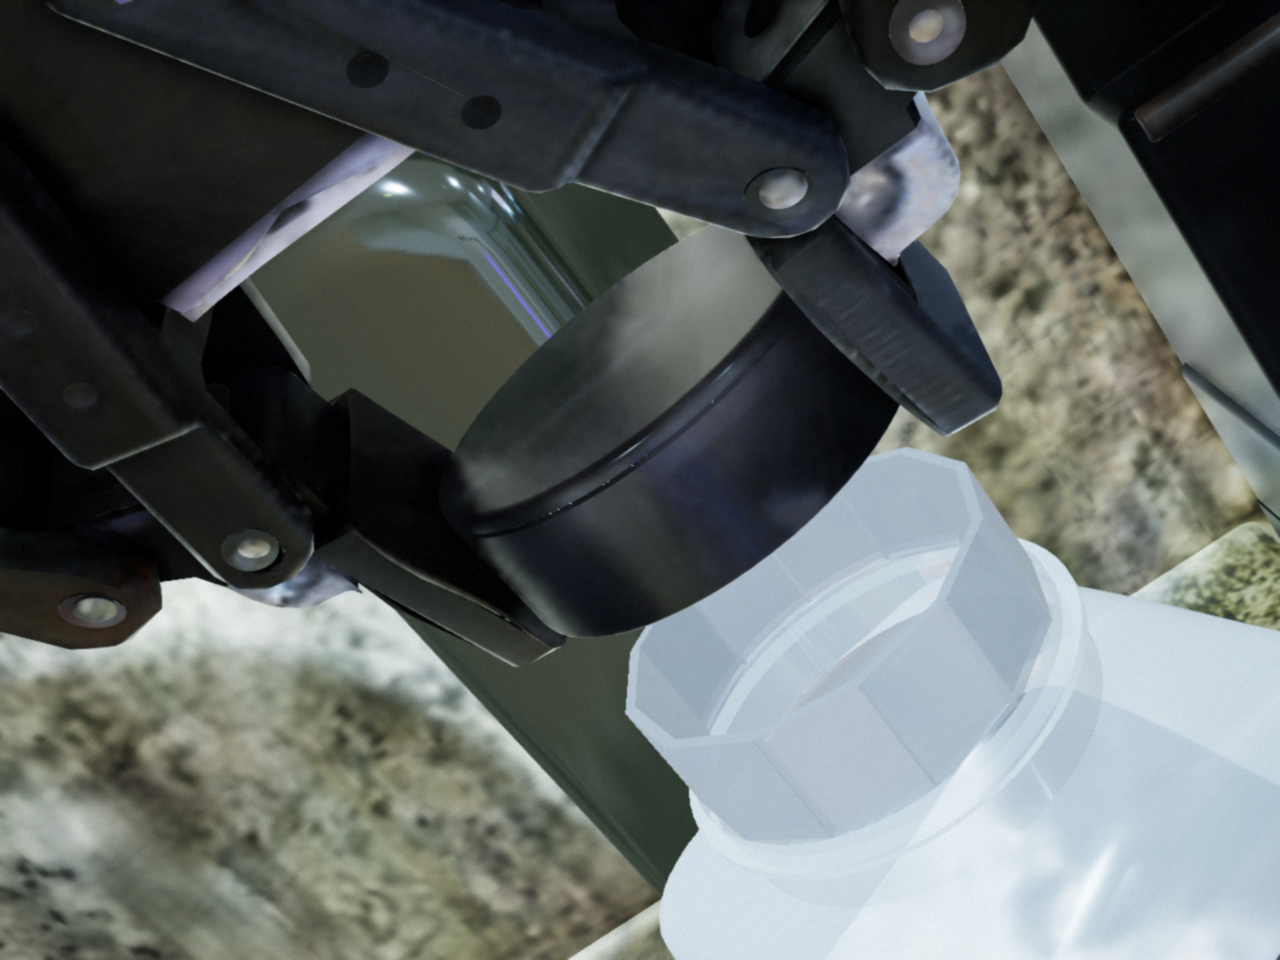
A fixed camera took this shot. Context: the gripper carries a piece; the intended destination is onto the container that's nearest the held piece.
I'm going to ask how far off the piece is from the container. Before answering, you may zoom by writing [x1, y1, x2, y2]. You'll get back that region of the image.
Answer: [410, 200, 1100, 890]
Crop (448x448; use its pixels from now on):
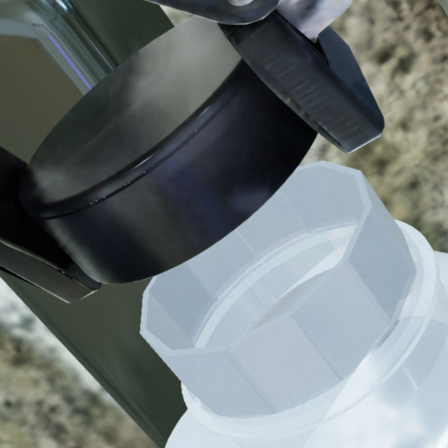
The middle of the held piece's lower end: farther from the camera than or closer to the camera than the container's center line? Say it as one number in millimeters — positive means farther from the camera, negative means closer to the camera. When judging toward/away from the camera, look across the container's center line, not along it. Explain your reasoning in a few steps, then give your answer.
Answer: Leading end at (198, 176), container at (248, 252)
Gap along the axis ≈ 14.6 mm
Pushed straight on, it lands at (242, 232)
Its miss has a component of 19.7 px farther from the camera
Scale that way ≈ 2.52 px/mm
Offset = 19.7 / 2.52 = 7.8 mm
Answer: 7.8
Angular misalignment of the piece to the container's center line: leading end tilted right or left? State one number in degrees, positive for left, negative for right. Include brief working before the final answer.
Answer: Leading end at (198, 176)
10 mm back along its center line: (166, 136)
If it were straight, that would be at (167, 135)
The difference has a component of 1.3 px left
At about 5.57 px/mm, that's 1.3 / 5.57 = 0.2 mm
Its back end leans asin(0.2 / 10) = 1° that way, so its leading end points right
Answer: -1
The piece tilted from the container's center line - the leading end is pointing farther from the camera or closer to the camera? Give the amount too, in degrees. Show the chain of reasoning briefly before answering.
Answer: If it were straight, the piece would be seen about 67° from end-on
It's seen about 68° from end-on
Its back end leans 68 - 67 = 1° farther from the camera, so its leading end points closer to the camera
Answer: 1° closer
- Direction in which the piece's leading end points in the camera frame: [0.60, 0.72, 0.35]
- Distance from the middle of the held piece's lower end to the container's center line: 7.9 mm
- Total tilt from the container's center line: 2°
